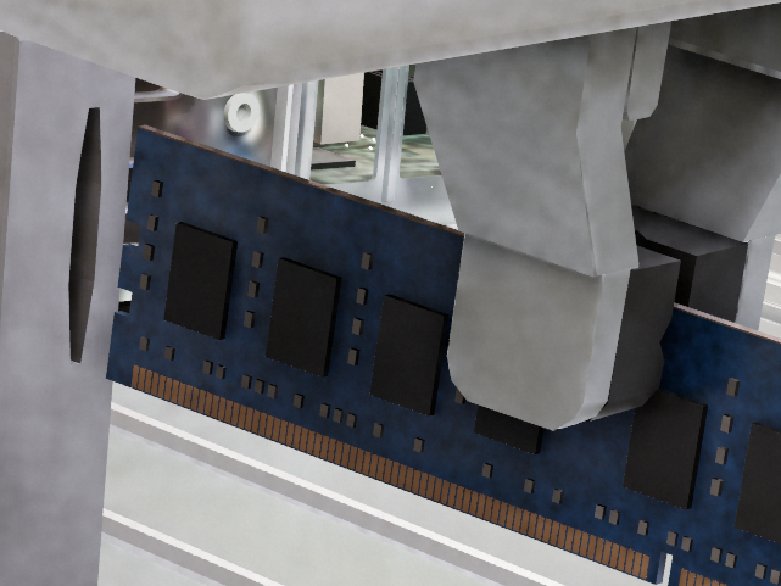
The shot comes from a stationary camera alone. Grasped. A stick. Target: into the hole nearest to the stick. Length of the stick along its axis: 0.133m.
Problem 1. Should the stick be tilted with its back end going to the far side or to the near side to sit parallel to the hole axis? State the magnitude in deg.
Near side, 11°

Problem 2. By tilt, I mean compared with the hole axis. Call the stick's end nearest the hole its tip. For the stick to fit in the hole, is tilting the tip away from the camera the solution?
Yes

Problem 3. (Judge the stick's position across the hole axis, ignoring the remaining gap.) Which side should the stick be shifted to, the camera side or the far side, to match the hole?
The far side, 4 mm.

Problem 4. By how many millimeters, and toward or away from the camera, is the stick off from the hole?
4 mm toward the camera.
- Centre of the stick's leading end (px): [125, 252]
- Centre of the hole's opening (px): [84, 236]
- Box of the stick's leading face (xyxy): [105, 124, 145, 378]
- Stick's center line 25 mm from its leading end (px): [294, 312]
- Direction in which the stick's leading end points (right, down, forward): [-0.75, -0.29, 0.59]
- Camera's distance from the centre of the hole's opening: 62.9 cm
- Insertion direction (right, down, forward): [-0.62, -0.25, 0.74]
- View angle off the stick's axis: 53°
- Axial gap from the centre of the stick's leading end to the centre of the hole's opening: 1.2 cm
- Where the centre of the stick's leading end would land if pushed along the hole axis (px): [60, 229]
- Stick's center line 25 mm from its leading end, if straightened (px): [265, 303]
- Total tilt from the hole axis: 11°
